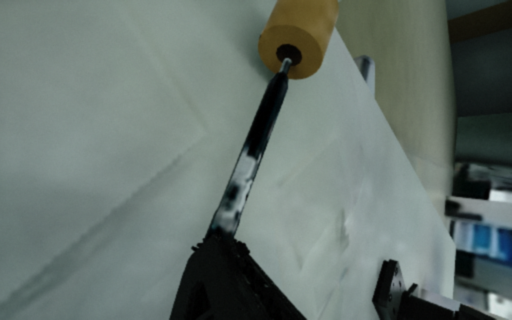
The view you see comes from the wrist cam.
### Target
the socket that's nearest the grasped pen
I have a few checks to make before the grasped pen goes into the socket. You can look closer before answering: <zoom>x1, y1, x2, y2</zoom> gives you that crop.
<zoom>250, 20, 350, 120</zoom>
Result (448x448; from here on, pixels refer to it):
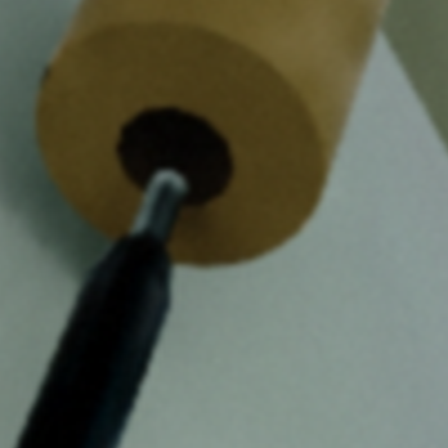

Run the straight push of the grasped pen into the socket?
Yes. It's lined up and straight, so push it straight in.
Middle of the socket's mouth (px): (174, 159)
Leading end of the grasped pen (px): (169, 186)
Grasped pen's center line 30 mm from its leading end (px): (90, 389)
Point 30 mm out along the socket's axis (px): (91, 362)
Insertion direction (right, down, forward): [0.35, -0.89, 0.31]
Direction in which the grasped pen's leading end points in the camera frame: [0.33, -0.89, 0.32]
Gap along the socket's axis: 2.3 mm
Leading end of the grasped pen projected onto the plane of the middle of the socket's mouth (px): (174, 171)
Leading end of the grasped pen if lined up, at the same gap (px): (168, 174)
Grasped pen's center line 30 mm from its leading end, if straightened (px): (86, 389)
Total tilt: 1.1 degrees
